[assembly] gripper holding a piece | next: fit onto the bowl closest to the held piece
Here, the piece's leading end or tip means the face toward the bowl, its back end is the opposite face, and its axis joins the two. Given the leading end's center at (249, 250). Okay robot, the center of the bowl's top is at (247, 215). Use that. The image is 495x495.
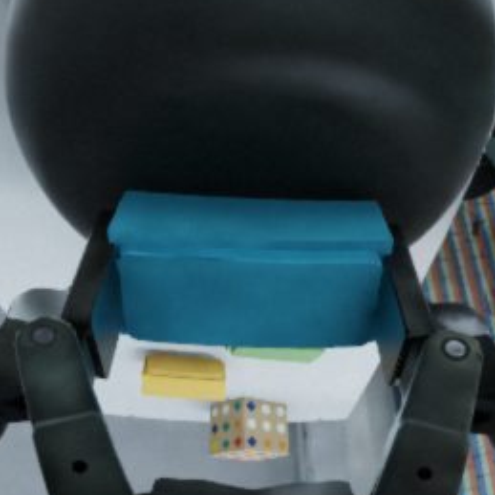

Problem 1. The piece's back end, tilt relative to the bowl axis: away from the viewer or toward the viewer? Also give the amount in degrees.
26 degrees toward

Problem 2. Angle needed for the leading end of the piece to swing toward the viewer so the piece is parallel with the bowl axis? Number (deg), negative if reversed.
+26

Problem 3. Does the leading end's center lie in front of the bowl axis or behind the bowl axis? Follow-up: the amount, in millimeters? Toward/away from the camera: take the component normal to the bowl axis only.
4.0 mm behind

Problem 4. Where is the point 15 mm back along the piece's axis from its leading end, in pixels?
(249, 284)

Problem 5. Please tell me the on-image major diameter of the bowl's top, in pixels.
375

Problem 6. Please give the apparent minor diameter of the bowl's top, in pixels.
220

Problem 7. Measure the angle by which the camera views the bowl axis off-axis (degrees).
56

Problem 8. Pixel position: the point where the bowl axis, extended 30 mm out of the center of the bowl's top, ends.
(247, 318)

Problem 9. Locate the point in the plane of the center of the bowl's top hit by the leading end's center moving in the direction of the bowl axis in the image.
(249, 223)

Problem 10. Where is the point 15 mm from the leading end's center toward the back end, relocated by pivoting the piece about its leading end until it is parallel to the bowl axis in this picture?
(249, 301)
